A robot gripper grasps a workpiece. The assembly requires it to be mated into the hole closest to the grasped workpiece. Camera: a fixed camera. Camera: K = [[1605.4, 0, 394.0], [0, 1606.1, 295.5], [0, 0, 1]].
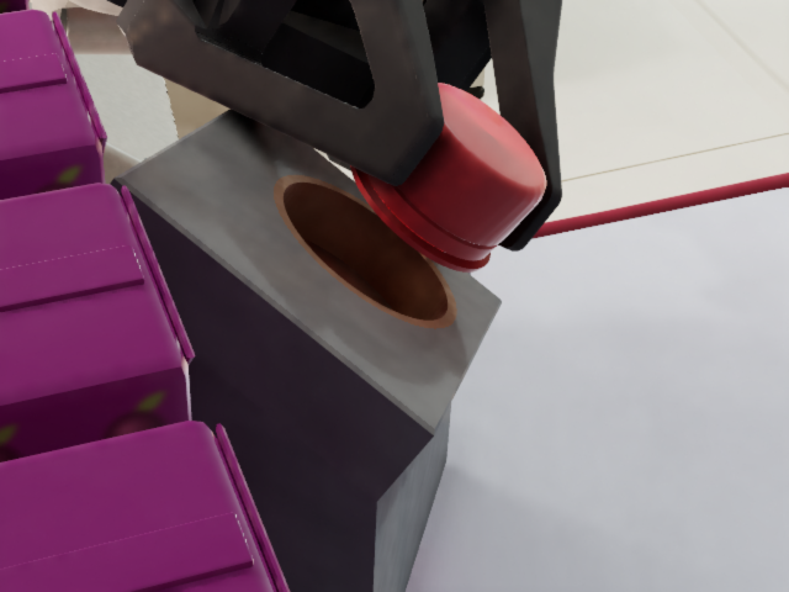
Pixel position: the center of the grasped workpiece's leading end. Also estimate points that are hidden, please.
(417, 210)
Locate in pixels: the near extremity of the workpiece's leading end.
(395, 237)
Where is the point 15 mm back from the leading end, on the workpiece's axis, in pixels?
(468, 154)
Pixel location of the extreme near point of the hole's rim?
(343, 279)
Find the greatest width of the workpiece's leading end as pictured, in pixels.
174
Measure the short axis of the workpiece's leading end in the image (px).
66
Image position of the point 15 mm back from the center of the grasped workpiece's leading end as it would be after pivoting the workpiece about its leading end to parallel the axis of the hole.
(465, 150)
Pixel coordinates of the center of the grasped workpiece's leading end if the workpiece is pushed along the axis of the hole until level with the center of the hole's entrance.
(378, 259)
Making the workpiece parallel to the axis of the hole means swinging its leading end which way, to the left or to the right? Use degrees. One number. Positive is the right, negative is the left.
+3.2
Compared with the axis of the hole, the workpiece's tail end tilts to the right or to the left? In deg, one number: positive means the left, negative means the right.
-3.2
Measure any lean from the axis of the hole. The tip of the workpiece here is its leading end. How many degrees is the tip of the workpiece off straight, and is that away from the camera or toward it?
4.1°, away from the camera
